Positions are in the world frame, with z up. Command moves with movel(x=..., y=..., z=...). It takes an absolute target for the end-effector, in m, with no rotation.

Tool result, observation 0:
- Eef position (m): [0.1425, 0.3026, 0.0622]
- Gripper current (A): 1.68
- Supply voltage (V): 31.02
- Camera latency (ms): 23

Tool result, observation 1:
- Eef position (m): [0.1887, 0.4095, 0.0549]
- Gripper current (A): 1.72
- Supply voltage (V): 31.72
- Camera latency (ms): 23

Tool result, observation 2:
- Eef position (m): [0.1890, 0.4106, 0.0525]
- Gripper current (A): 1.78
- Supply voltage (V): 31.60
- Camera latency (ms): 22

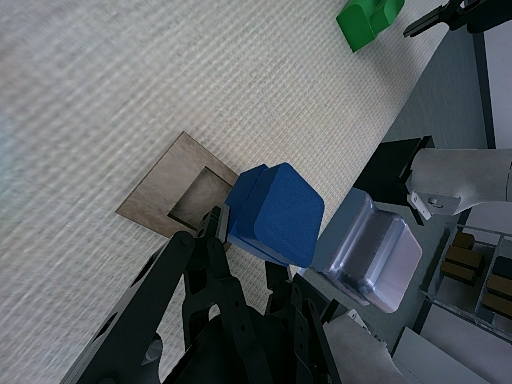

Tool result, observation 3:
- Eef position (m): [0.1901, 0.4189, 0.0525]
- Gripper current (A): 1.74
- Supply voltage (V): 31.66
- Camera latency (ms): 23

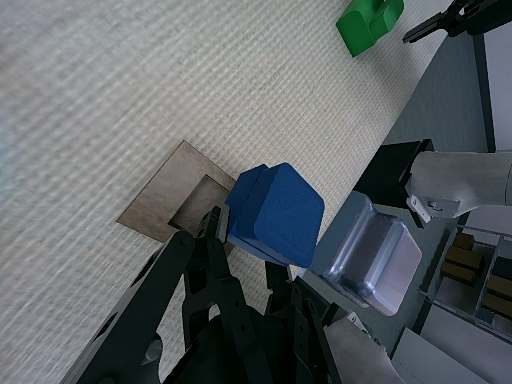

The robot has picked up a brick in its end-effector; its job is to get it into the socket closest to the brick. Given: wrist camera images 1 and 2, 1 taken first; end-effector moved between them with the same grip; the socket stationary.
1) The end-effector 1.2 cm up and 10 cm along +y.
movel(x=0.1901, y=0.5189, z=0.0645)
